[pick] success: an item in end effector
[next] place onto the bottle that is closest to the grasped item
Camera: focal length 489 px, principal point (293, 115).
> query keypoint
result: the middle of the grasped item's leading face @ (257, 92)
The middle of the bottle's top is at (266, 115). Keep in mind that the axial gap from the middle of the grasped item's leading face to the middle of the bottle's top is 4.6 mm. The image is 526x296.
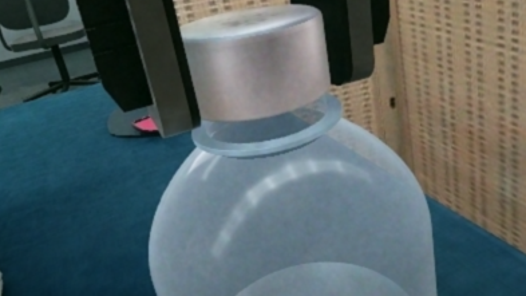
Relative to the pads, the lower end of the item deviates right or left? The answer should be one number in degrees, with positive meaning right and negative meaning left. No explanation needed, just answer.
0
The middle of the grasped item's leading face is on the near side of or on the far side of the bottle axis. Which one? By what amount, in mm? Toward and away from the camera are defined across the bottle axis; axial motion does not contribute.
Far side, 1.9 mm
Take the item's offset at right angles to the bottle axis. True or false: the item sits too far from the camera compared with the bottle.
True
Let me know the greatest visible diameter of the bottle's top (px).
154 px
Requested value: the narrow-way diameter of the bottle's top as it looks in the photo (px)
55 px
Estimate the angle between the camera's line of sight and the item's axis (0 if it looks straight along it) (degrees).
72 degrees
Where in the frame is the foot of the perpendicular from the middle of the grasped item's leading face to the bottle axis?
(262, 94)
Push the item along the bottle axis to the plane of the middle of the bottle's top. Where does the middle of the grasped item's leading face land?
(261, 113)
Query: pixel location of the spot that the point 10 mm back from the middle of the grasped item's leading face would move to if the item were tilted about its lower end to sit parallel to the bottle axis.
(247, 45)
